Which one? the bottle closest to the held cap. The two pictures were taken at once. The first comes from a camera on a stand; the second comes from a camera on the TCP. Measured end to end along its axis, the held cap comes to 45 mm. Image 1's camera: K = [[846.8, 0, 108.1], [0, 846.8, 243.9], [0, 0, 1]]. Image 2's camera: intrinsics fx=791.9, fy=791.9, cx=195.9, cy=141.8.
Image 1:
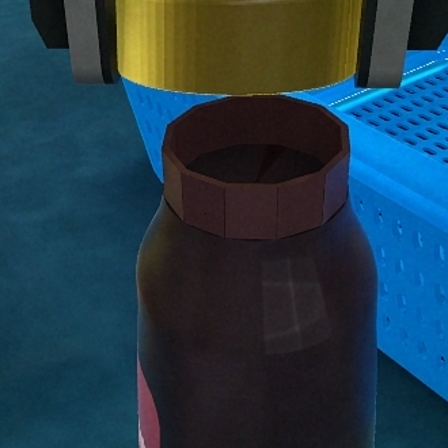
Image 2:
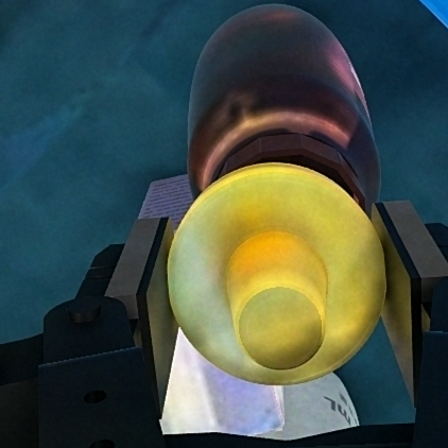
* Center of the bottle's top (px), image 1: [255, 137]
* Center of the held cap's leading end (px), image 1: [234, 67]
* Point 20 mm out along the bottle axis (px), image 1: [256, 34]
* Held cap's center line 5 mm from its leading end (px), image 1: [235, 38]
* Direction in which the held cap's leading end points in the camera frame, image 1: [0.03, 0.92, 0.40]
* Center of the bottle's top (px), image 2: [288, 223]
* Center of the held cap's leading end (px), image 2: [274, 262]
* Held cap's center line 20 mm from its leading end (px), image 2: [276, 286]
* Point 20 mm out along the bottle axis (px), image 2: [291, 264]
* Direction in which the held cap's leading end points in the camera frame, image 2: [0.08, -0.06, 1.00]
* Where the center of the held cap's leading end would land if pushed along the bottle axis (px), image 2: [272, 232]
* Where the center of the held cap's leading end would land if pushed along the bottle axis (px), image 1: [235, 142]

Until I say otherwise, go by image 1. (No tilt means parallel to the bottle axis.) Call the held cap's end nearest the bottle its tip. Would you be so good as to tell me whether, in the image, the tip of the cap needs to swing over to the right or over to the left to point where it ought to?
It needs to swing 2° over to the right.

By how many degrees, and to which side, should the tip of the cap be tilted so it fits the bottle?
2° to the right

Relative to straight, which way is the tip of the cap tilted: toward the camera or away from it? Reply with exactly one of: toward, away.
toward

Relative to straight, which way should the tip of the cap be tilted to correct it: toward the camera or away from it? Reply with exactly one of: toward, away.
away

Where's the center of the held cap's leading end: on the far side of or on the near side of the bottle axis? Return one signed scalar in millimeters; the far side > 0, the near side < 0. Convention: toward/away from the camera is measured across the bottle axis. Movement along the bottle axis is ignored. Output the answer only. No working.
-1.7
